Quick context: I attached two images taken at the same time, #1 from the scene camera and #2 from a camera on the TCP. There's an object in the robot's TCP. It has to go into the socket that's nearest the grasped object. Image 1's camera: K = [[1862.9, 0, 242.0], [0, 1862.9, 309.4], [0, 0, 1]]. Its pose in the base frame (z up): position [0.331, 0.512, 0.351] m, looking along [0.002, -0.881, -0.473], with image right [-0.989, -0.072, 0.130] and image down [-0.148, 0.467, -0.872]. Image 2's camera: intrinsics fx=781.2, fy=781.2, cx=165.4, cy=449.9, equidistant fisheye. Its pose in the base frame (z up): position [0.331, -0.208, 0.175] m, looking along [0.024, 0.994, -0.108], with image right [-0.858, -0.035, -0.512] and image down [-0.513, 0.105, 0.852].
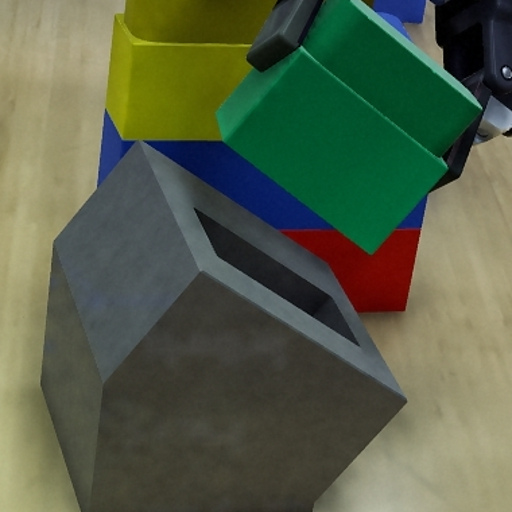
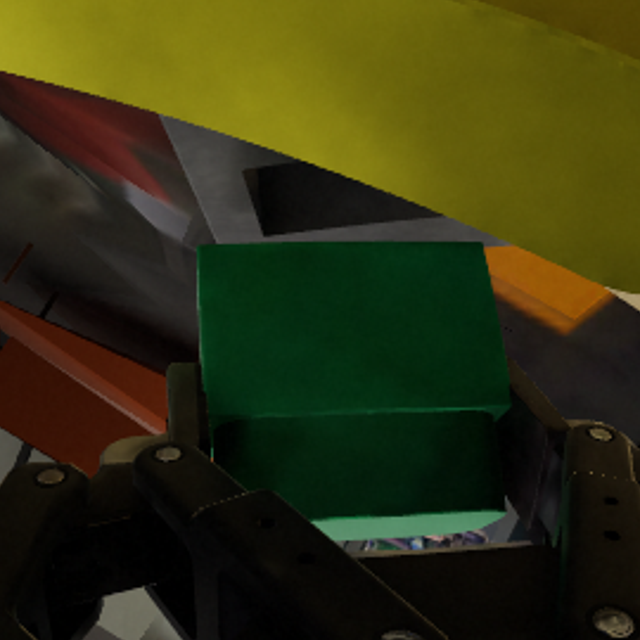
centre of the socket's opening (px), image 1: (277, 277)
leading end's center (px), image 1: (292, 184)
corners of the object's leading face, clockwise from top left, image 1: (214, 112), (357, 222), (371, 256), (222, 142)
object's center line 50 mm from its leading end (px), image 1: (394, 67)
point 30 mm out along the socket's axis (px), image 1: (336, 210)
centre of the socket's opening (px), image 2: (379, 189)
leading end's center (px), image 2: (334, 275)
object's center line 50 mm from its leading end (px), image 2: (358, 490)
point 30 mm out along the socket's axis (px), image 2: (396, 296)
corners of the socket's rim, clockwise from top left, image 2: (241, 169), (511, 140), (497, 211), (263, 237)
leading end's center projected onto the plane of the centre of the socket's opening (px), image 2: (321, 178)
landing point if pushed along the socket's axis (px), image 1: (239, 245)
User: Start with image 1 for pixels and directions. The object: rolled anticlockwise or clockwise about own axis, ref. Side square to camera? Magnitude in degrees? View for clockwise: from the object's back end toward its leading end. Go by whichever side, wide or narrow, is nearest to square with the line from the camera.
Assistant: anticlockwise, 18°
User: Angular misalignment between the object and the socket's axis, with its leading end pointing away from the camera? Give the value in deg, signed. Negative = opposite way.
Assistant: -1
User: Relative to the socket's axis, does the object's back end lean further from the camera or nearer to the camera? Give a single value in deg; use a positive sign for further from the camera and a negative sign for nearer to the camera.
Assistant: 1
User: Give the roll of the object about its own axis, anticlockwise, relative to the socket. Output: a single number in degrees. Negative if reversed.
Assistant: -13
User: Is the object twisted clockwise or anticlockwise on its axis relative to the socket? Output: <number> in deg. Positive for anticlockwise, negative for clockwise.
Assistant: -13
